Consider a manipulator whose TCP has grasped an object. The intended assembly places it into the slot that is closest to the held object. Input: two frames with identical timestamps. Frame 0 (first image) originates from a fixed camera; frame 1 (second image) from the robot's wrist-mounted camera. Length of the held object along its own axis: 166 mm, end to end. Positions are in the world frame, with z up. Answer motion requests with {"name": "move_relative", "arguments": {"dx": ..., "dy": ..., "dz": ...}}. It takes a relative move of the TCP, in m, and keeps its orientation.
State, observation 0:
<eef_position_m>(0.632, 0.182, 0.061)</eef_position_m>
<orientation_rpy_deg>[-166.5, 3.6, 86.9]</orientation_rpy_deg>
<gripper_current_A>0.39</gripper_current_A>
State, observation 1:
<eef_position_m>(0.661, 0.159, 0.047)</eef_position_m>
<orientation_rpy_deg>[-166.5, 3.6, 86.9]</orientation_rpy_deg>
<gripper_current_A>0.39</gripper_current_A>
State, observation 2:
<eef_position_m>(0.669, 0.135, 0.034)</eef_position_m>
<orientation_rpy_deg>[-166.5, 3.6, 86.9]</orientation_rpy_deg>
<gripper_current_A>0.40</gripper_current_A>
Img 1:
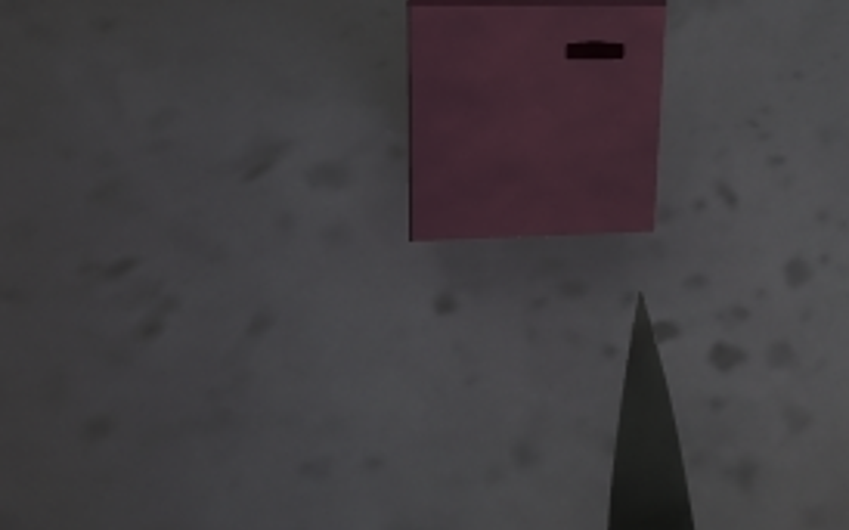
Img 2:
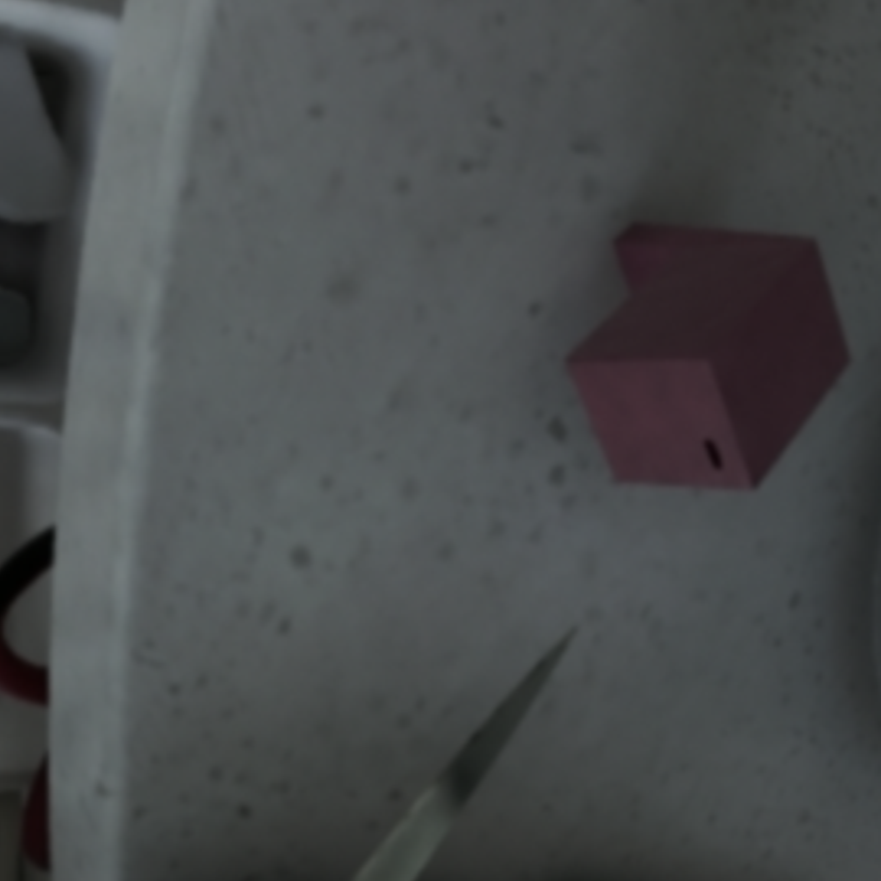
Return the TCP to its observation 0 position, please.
{"name": "move_relative", "arguments": {"dx": -0.037, "dy": 0.047, "dz": 0.027}}
